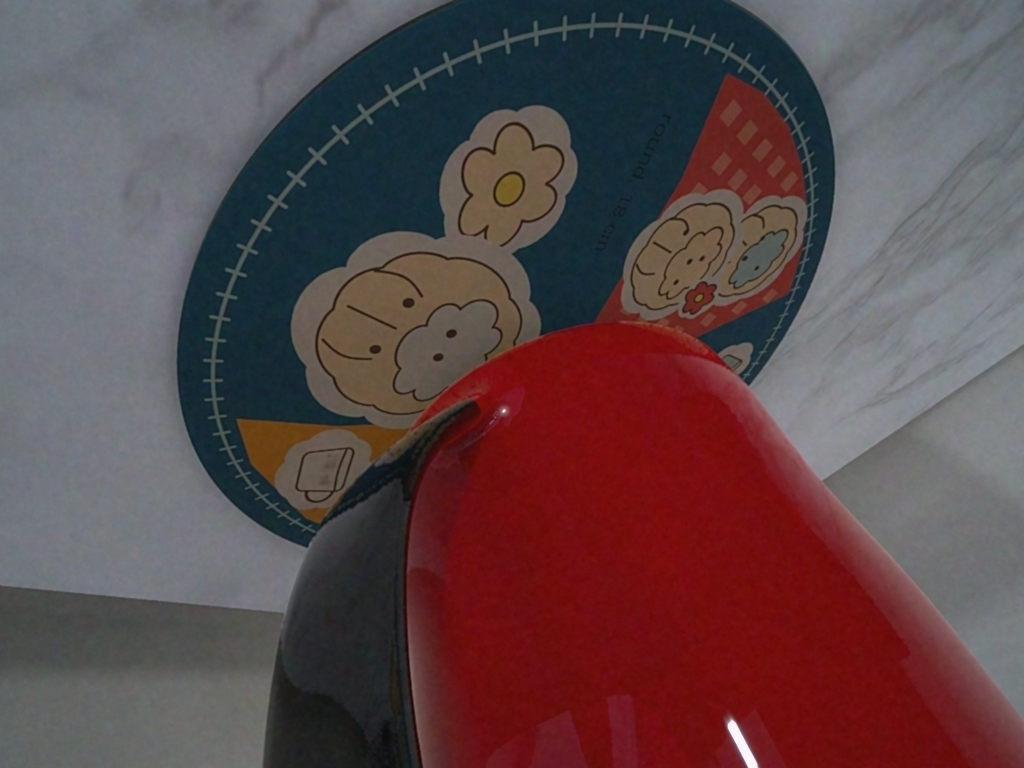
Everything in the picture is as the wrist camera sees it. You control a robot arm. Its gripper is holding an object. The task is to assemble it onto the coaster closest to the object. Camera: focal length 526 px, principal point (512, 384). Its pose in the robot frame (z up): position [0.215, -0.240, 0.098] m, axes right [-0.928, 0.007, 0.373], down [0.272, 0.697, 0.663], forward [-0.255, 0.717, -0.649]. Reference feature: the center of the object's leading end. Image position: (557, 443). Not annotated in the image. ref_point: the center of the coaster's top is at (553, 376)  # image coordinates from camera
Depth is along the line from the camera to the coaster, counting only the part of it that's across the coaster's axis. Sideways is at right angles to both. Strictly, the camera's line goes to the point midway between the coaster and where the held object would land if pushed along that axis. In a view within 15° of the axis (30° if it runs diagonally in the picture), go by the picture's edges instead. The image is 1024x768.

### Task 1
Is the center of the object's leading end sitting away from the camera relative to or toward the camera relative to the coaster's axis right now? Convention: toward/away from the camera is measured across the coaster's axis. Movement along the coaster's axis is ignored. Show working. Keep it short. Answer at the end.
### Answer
Leading end at (557, 443), coaster at (553, 376)
Gap along the axis ≈ 25.6 mm
Pushed straight on, it lands at (517, 375)
Its miss has a component of 20.2 px toward the camera
Scale that way ≈ 2.28 px/mm
Offset = 20.2 / 2.28 = 8.9 mm
So: toward

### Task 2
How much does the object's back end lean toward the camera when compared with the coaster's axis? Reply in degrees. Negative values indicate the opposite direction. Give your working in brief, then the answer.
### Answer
If it were straight, the object would be seen about 58° from end-on
It's seen about 59° from end-on
Its back end leans 59 - 58 = 1° away from the camera, so its leading end points toward the camera
So: -1

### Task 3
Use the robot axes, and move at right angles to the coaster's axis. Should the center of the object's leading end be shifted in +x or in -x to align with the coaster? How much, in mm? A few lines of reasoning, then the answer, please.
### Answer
Move right ≈ 8.5 mm, along [-0.92, -0.39, 0.00]
Move away from the camera ≈ 8.9 mm, along [-0.39, 0.92, 0.00]
x: 8.5 × -0.92 + 8.9 × -0.39 = -11.3 mm
So: -x, 11.3 mm

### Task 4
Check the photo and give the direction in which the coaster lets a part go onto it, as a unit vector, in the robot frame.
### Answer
[0.00, 0.00, -1.00]

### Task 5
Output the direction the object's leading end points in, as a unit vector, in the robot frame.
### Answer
[-0.08, -0.05, -1.00]

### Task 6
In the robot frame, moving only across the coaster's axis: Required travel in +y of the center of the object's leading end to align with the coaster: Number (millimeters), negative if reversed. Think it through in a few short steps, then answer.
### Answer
Move right ≈ 8.5 mm, along [-0.92, -0.39, 0.00]
Move away from the camera ≈ 8.9 mm, along [-0.39, 0.92, 0.00]
y: 8.5 × -0.39 + 8.9 × 0.92 = 4.9 mm
So: 4.9

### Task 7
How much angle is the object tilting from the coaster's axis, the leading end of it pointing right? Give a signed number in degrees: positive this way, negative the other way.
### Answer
5

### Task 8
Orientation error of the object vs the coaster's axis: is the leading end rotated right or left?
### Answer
right

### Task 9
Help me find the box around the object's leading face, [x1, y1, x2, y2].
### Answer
[393, 316, 707, 529]

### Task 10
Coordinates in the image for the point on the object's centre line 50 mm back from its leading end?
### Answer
(653, 657)

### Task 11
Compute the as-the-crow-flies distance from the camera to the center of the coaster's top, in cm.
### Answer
15.2 cm

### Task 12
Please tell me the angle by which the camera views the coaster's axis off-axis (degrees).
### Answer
51°

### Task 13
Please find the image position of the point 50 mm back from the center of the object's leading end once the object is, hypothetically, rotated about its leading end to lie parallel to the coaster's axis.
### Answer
(674, 645)
